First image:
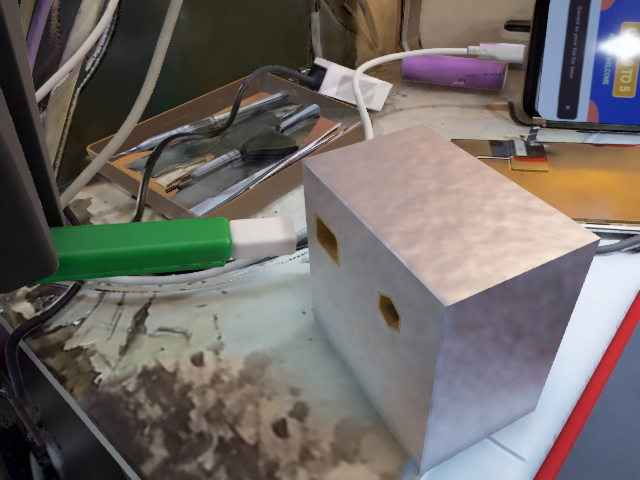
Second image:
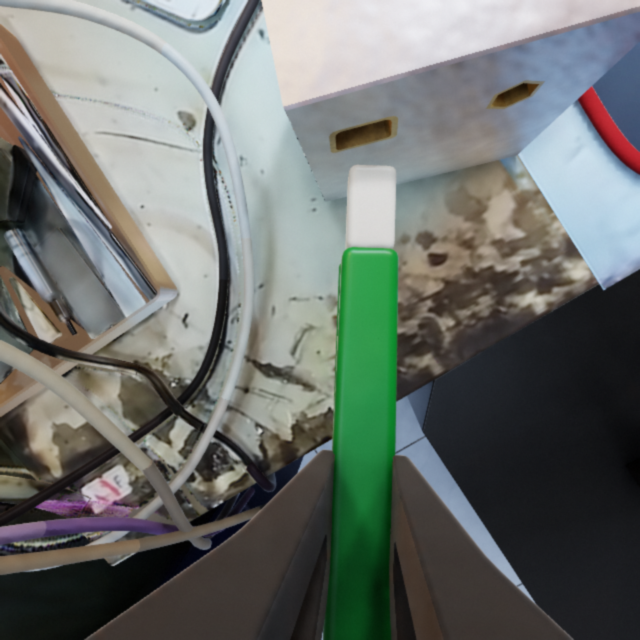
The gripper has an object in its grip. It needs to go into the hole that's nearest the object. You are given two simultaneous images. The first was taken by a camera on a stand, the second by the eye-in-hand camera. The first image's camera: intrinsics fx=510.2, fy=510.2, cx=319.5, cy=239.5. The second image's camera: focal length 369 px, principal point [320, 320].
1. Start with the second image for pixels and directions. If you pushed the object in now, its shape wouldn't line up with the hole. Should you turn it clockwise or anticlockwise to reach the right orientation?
Turn it anticlockwise.
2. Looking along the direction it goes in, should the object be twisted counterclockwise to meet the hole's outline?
Yes.
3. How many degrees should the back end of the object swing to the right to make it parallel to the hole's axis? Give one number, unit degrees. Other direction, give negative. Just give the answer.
12
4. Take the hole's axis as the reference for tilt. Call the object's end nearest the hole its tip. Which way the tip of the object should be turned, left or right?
It should be turned to the left.
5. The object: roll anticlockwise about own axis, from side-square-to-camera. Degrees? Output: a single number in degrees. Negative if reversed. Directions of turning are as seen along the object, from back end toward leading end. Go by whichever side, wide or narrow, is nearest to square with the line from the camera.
-7
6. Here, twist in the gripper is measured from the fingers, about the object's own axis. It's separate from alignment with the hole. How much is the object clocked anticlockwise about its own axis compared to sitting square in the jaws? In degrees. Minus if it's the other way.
-7
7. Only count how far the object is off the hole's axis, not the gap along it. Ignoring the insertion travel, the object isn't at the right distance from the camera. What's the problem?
It's too close to the camera.
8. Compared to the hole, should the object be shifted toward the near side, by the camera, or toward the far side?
Toward the far side, 5.3 mm.
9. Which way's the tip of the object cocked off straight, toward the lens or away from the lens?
Away
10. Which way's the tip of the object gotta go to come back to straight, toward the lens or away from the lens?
Toward
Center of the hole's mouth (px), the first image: [326, 239]
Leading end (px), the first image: [294, 235]
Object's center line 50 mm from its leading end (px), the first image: [96, 250]
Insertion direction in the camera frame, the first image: [0.89, -0.32, 0.33]
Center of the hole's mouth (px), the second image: [363, 135]
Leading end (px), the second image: [371, 171]
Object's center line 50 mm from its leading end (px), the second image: [364, 412]
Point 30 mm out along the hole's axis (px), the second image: [389, 267]
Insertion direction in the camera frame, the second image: [-0.20, -0.98, -0.04]
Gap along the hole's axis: 9.7 mm
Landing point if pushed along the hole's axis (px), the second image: [362, 124]
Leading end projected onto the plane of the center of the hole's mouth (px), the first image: [325, 224]
